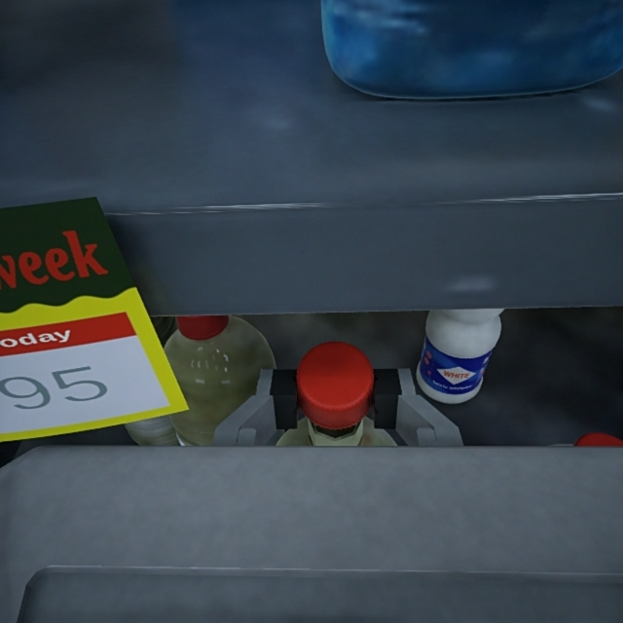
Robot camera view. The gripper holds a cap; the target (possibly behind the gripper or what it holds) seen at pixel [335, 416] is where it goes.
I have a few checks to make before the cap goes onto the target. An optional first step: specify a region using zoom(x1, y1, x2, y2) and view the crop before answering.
zoom(260, 310, 430, 480)
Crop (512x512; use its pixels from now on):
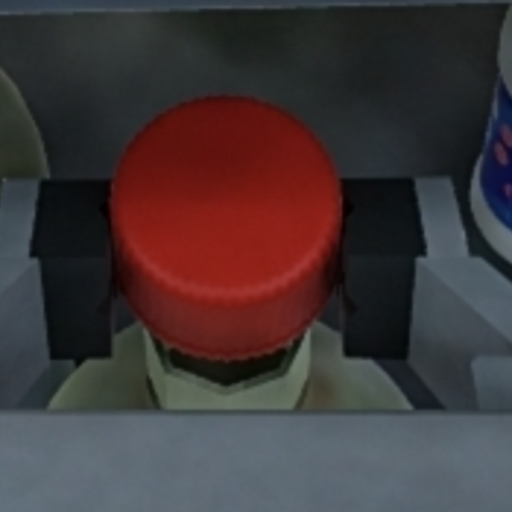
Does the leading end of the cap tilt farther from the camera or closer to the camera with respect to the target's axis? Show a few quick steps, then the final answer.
Leading end at [226, 250]
10 mm back along its center line: [225, 220]
If it were straight, that would be at [225, 205]
The difference has a component of 14.0 px closer to the camera
At about 6.18 px/mm, that's 14.0 / 6.18 = 2.3 mm
Its back end leans asin(2.3 / 10) = 13° that way, so its leading end points farther from the camera
=> farther
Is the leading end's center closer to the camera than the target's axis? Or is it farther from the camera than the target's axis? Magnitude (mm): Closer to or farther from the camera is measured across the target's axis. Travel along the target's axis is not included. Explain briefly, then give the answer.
Leading end at [226, 250], target at [227, 321]
Gap along the axis ≈ 27.6 mm
Pushed straight on, it lands at [227, 360]
Its miss has a component of 38.8 px closer to the camera
Scale that way ≈ 5.75 px/mm
Offset = 38.8 / 5.75 = 6.7 mm
=> 6.7 mm closer
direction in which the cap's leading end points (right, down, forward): [0.05, 0.54, 0.84]
